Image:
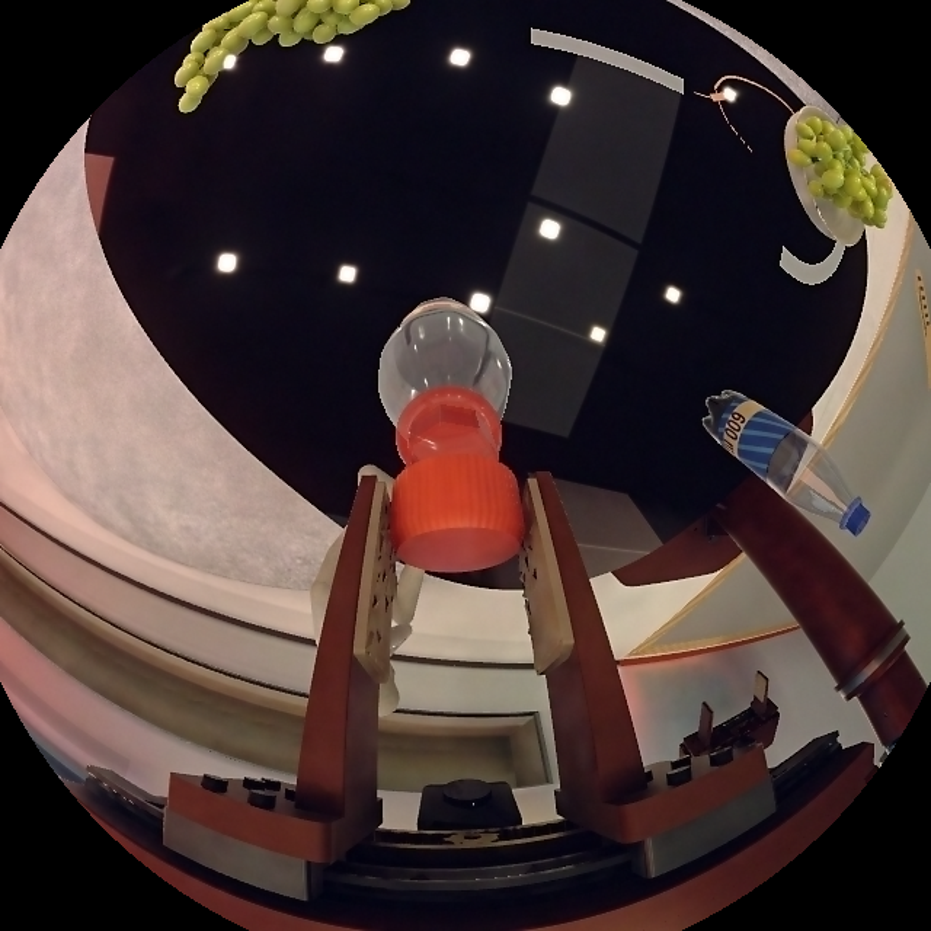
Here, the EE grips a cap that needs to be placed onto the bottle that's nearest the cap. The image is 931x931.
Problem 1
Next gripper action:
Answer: Swing the cap's back end 24.5° closer to the camera, pivoting on its leading end. Shift the cap 0.003 m closer to the camera. Then push it straight on.
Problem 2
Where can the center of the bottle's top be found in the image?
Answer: (451,465)
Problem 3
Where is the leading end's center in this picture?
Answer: (454,491)
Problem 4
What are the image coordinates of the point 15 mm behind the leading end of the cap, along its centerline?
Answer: (458,549)
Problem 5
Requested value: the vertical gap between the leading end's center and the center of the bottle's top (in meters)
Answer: 0.008 m
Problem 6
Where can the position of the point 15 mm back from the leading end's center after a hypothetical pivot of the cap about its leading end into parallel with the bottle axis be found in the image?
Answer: (458,532)
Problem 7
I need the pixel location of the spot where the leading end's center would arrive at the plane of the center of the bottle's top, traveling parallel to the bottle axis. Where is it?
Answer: (453,474)
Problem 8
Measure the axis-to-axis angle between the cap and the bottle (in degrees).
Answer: 24.6°
